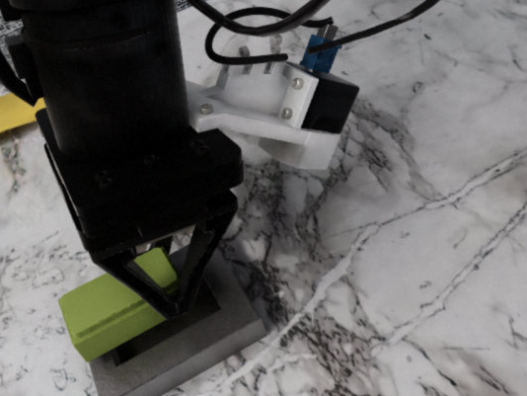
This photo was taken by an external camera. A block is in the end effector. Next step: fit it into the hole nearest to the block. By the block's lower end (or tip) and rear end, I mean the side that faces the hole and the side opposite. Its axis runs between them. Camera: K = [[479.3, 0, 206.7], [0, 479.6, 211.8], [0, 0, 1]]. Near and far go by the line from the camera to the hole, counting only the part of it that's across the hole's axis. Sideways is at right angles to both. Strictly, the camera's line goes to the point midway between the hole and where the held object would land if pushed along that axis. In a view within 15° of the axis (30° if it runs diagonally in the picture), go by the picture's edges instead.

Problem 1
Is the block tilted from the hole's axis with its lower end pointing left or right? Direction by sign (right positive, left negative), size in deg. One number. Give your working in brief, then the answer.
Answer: Lower end at (131, 311)
20 mm back along its center line: (120, 291)
If it were straight, that would be at (117, 294)
The difference has a component of 3.8 px right
At about 1.97 px/mm, that's 3.8 / 1.97 = 1.9 mm
Its rear end leans asin(1.9 / 20) = 5° that way, so its lower end points left
So: -5
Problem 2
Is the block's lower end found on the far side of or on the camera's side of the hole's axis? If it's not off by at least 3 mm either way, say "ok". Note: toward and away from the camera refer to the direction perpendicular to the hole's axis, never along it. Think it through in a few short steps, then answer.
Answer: Lower end at (131, 311), hole at (159, 313)
Gap along the axis ≈ 5.9 mm
Pushed straight in, it lands at (135, 316)
Its miss has a component of 12.8 px away from the camera
Scale that way ≈ 1.48 px/mm
Offset = 12.8 / 1.48 = 8.6 mm
So: far side
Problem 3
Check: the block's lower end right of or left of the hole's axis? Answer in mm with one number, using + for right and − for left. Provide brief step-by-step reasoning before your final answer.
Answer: Lower end at (131, 311), hole at (159, 313)
Gap along the axis ≈ 5.9 mm
Pushed straight in, it lands at (135, 316)
Its miss has a component of 20.2 px left
Scale that way ≈ 1.84 px/mm
Offset = 20.2 / 1.84 = 11.0 mm
So: -11.0
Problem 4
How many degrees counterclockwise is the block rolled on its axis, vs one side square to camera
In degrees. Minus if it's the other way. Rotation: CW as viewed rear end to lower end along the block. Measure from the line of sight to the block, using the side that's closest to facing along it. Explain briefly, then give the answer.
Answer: Across its lower end, its midline runs from (78, 339) to (182, 284)
Square to the camera, that would run from (79, 342) to (180, 282)
So it's rolled about 4° clockwise
So: -4
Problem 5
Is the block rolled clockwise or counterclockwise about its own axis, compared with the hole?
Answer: counterclockwise
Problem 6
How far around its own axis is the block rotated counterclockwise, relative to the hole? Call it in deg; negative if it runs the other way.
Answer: 3
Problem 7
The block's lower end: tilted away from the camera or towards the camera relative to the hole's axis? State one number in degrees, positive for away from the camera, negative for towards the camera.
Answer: -1
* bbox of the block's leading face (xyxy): [71, 265, 194, 363]
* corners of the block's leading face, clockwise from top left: (71, 318), (171, 265), (194, 304), (86, 363)
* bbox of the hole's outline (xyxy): [99, 265, 222, 367]
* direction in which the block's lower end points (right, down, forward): [0.19, 0.68, 0.71]
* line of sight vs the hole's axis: 34 degrees
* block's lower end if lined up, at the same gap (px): (155, 308)
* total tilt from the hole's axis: 6 degrees
